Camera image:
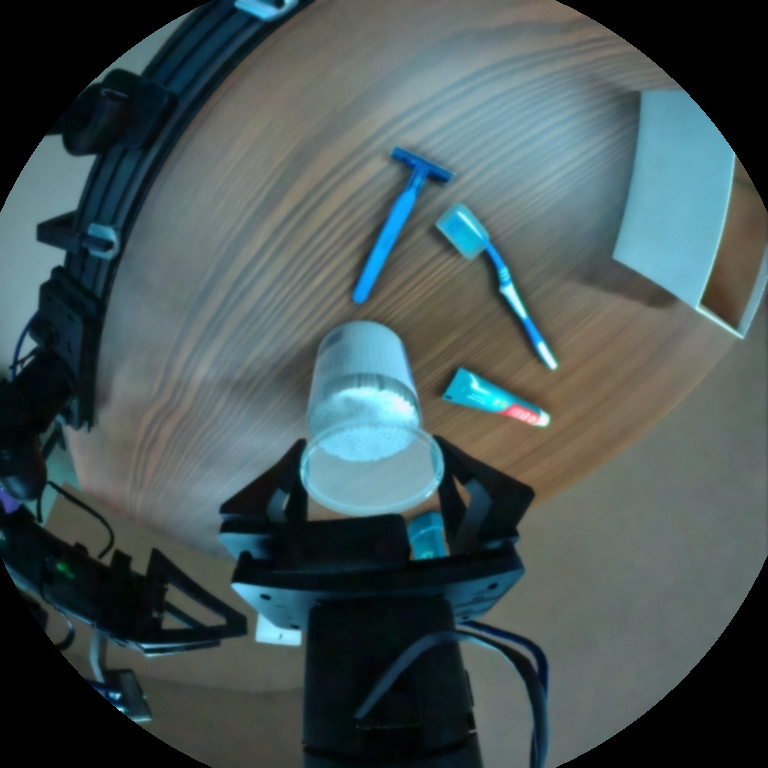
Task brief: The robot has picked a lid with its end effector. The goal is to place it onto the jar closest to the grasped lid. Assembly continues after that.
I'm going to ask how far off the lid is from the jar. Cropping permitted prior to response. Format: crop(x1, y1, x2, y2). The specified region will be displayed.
crop(270, 350, 500, 580)
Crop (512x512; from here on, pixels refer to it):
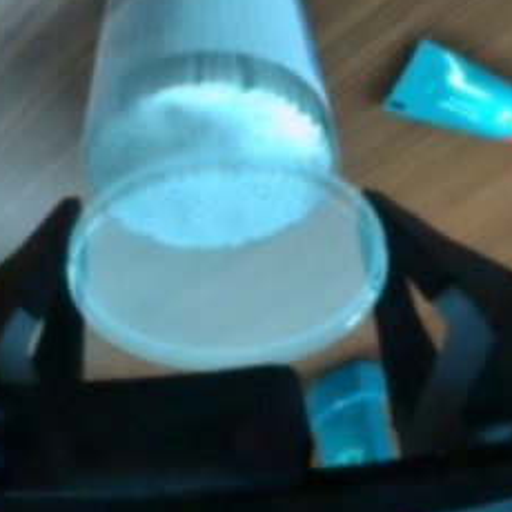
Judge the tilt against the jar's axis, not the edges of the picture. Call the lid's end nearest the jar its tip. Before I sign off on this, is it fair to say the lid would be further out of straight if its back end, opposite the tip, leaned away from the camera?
No
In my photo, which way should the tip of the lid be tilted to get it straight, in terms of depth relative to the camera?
Toward the camera
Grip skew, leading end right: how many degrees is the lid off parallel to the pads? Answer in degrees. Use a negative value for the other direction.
0
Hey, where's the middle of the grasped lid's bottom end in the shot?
(227, 270)
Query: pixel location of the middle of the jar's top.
(210, 178)
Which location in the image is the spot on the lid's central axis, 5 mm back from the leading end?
(228, 286)
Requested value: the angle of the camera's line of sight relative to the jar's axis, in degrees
48
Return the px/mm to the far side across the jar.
2.3
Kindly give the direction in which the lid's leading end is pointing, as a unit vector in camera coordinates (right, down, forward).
[-0.07, -0.54, 0.84]
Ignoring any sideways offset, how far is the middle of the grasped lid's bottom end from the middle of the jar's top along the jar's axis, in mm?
32.1 mm
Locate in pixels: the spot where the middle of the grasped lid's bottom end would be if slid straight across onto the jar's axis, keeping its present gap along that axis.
(216, 271)
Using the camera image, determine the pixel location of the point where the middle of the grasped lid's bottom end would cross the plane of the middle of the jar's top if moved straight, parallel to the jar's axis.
(221, 178)
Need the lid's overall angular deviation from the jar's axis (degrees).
6
